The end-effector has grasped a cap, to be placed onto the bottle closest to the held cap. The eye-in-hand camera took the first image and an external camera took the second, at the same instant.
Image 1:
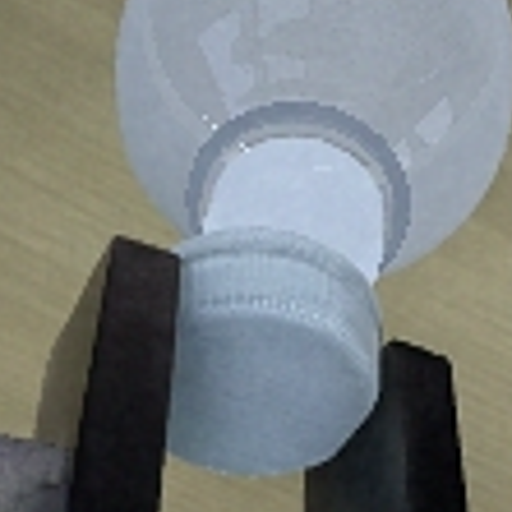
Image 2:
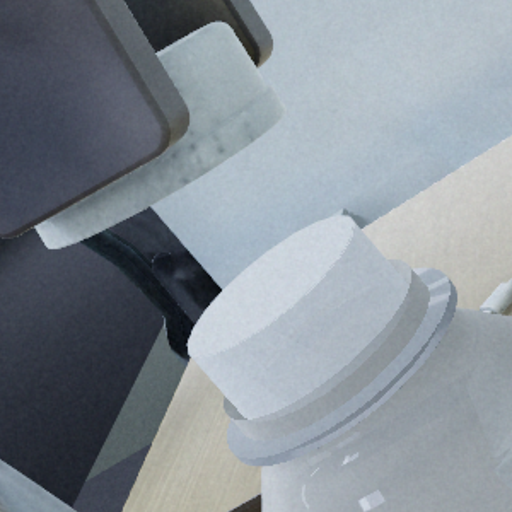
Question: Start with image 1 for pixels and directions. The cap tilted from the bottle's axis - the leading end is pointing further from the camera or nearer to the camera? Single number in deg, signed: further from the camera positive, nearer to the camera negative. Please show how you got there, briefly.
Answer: Leading end at [254, 320]
10 mm back along its center line: [250, 389]
If it were straight, that would be at [244, 376]
The difference has a component of 13.1 px further from the camera
At about 7.58 px/mm, that's 13.1 / 7.58 = 1.7 mm
Its tail end leans asin(1.7 / 10) = 10° that way, so its leading end points nearer to the camera
Answer: -10

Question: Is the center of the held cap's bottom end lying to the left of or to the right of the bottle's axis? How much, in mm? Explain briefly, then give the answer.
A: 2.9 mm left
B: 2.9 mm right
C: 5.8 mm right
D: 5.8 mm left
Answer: Leading end at [254, 320], bottle at [291, 251]
Gap along the axis ≈ 16.0 mm
Pushed straight on, it lands at [268, 244]
Its miss has a component of 23.9 px to the left
Scale that way ≈ 8.2 px/mm
Offset = 23.9 / 8.2 = 2.9 mm
Answer: A

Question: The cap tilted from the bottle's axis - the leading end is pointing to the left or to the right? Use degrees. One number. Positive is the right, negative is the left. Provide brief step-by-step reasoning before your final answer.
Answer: Leading end at [254, 320]
10 mm back along its center line: [250, 389]
If it were straight, that would be at [244, 376]
The difference has a component of 7.6 px to the right
At about 9.59 px/mm, that's 7.6 / 9.59 = 0.8 mm
Its tail end leans asin(0.8 / 10) = 5° that way, so its leading end points to the left
Answer: -5
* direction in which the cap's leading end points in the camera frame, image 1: [0.01, -0.63, 0.77]
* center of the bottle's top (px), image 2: [267, 284]
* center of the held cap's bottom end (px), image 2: [165, 179]
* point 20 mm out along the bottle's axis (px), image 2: [143, 142]
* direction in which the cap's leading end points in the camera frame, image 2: [0.51, 0.86, 0.01]
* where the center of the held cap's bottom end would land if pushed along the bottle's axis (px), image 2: [266, 295]

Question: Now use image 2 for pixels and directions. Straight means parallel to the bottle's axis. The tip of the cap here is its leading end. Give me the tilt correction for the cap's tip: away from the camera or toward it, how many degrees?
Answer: Away from the camera, 3°

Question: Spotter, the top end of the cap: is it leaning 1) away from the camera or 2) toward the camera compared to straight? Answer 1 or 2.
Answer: 1
